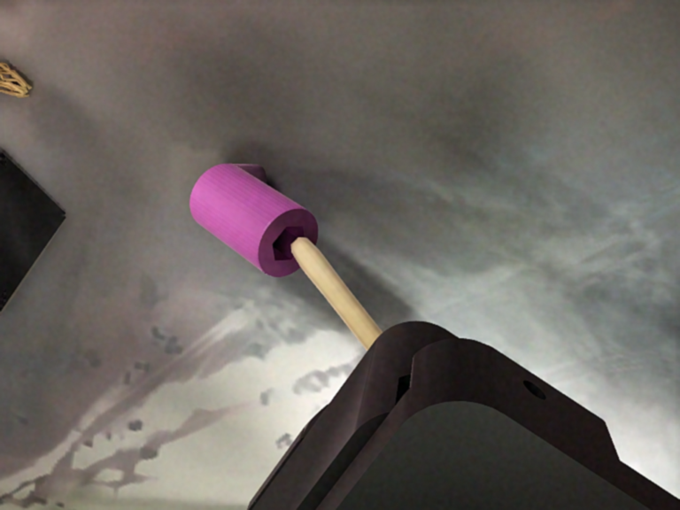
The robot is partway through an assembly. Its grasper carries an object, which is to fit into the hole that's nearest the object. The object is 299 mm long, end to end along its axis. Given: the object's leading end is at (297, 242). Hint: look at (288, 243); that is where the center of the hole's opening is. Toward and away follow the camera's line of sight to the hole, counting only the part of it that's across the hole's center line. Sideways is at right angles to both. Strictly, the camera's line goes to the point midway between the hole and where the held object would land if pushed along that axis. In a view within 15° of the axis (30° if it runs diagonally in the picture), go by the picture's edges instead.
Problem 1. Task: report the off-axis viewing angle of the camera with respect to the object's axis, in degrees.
47

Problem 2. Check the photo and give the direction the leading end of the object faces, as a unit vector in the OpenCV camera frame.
[-0.48, -0.58, 0.65]

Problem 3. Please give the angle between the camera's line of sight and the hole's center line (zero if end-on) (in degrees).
47

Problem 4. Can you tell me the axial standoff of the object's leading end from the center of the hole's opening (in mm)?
1.5

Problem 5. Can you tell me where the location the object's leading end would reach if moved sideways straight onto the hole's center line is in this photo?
(292, 245)

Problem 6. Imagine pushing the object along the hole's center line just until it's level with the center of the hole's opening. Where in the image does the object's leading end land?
(294, 240)

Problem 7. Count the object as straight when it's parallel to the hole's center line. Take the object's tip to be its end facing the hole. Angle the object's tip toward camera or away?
toward

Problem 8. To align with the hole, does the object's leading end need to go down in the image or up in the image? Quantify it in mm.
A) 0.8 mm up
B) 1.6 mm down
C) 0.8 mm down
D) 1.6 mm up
B

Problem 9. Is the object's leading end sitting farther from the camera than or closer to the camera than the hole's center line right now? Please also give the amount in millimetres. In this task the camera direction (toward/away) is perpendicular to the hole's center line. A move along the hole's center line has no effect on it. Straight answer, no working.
1.0 mm farther

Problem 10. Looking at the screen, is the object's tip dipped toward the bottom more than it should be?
No

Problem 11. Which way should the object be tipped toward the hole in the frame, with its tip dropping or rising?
dropping
